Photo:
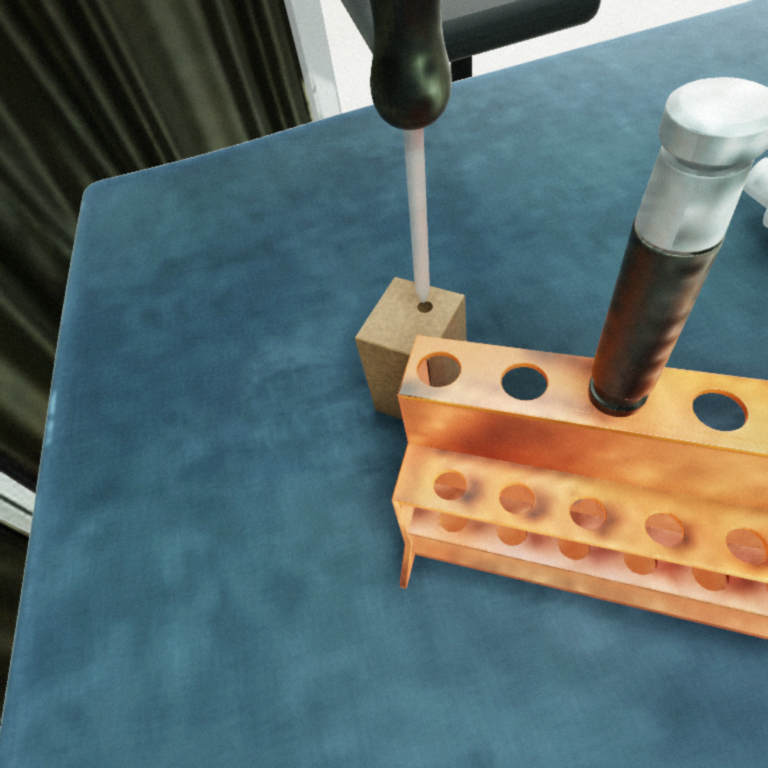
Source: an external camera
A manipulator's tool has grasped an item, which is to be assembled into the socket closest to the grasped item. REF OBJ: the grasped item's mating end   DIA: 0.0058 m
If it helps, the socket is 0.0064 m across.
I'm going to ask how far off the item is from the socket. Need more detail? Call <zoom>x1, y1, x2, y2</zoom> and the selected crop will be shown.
<zoom>360, 250, 470, 360</zoom>
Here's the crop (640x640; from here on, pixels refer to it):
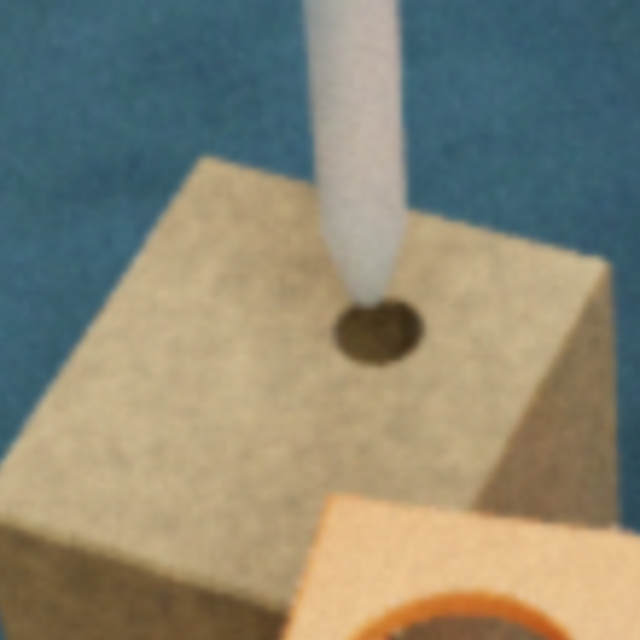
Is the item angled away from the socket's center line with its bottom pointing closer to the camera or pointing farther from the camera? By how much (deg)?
Farther, 4.0°
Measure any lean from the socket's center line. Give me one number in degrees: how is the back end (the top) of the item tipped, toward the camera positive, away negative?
+4.0°
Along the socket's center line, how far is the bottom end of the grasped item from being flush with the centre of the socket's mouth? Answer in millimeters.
4.0 mm
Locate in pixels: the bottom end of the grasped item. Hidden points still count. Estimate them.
[367, 291]
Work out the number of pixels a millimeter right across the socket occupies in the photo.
14.4
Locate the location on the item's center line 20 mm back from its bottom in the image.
[355, 87]
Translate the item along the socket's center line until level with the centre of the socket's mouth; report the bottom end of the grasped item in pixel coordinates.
[371, 331]
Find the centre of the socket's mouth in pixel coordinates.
[378, 331]
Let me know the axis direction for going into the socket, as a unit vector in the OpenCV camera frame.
[0.14, 0.57, 0.81]
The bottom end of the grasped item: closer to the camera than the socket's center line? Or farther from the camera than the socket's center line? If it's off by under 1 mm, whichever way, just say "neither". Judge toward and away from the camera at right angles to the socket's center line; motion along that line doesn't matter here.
neither
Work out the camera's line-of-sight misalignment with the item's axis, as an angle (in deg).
39.7°
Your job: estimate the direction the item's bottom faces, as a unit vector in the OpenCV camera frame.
[0.10, 0.51, 0.85]
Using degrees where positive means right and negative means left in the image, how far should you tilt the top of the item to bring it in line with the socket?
-2.3°
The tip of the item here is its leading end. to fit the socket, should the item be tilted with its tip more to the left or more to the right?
right
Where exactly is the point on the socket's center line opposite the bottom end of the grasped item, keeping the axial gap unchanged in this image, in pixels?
[373, 291]
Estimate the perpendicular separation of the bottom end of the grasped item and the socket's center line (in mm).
0.4 mm
